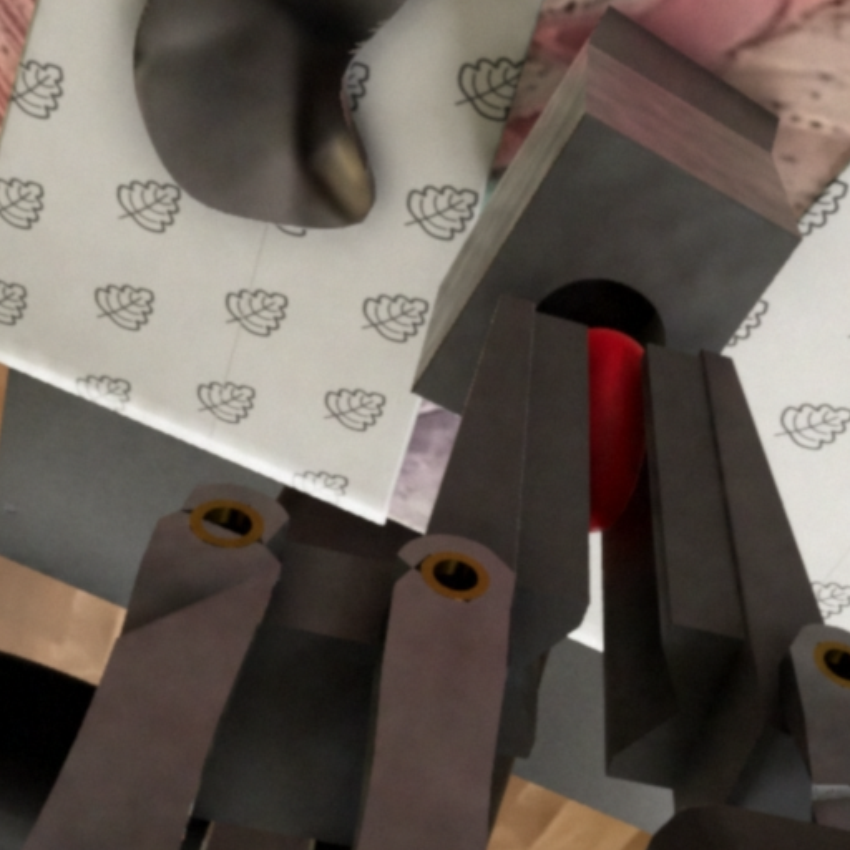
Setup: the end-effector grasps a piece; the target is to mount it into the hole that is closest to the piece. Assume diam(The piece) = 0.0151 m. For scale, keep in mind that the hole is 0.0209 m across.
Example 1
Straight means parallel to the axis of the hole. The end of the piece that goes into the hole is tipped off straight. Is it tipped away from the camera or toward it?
toward
